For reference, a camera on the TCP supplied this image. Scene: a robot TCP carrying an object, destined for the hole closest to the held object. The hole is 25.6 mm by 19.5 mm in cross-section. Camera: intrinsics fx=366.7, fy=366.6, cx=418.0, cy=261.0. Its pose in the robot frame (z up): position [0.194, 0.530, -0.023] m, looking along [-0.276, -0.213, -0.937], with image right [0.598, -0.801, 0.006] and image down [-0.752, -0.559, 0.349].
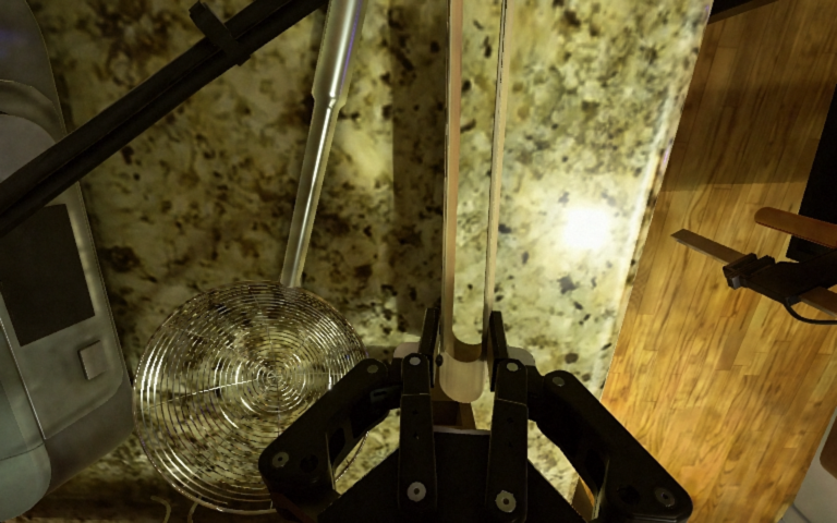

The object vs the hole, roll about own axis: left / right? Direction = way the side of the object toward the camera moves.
Left
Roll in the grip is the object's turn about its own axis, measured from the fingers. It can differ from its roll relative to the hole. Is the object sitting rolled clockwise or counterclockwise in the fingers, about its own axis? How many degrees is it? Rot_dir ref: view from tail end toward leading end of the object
12.3 deg clockwise
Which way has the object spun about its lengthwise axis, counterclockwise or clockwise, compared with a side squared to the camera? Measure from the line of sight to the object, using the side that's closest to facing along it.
Clockwise
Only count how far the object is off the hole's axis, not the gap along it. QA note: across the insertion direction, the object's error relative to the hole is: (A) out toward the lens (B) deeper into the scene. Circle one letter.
B
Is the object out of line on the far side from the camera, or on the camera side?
On the far side from the camera, 4.6 mm.
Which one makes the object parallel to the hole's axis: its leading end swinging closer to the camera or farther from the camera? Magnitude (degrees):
0.2 deg farther
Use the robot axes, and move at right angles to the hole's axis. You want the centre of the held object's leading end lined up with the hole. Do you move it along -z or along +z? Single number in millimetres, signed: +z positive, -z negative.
2.4
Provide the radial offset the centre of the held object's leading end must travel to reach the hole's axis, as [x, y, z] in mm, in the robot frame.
[-7.4, 11.2, 2.4]
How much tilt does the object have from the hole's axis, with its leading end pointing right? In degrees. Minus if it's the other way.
3.7
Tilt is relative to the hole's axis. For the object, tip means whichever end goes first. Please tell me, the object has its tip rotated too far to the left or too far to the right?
Too far to the right.
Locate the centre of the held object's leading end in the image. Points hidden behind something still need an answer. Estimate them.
(463, 392)
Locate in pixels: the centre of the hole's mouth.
(438, 412)
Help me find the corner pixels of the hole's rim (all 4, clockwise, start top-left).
(416, 399), (458, 401), (462, 426), (416, 424)
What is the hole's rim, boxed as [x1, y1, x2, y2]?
[416, 399, 462, 426]
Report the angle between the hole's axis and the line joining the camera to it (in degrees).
47.6
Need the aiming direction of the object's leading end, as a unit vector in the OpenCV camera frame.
[0.00, 0.94, 0.34]
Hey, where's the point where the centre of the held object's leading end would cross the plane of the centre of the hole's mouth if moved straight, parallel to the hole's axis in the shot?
(461, 410)
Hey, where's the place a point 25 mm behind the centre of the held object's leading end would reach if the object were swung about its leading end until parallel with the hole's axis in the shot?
(468, 355)
